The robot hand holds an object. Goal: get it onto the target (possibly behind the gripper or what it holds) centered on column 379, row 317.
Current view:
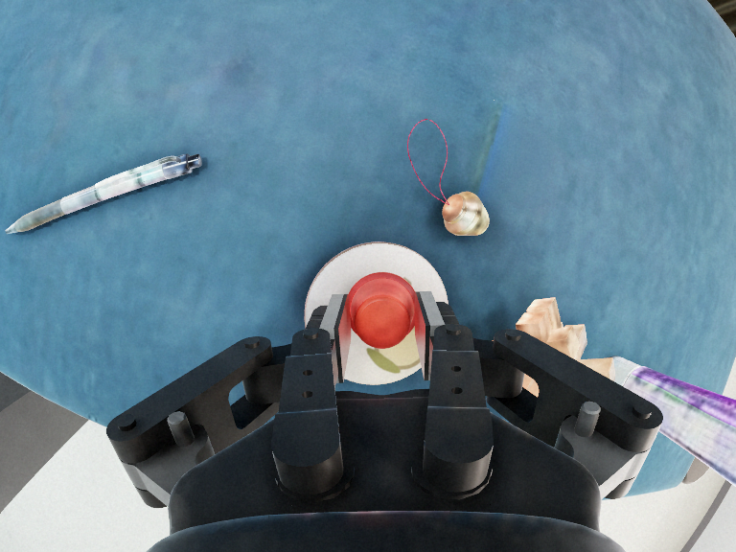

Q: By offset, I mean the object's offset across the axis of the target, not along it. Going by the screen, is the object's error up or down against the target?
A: The error is up on the screen.
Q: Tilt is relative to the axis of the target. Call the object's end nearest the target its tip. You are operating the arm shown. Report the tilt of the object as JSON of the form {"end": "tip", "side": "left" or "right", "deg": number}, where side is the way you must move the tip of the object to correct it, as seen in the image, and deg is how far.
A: {"end": "tip", "side": "left", "deg": 11}
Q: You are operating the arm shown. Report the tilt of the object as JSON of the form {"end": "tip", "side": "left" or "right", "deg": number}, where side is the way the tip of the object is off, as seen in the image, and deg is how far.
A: {"end": "tip", "side": "right", "deg": 11}
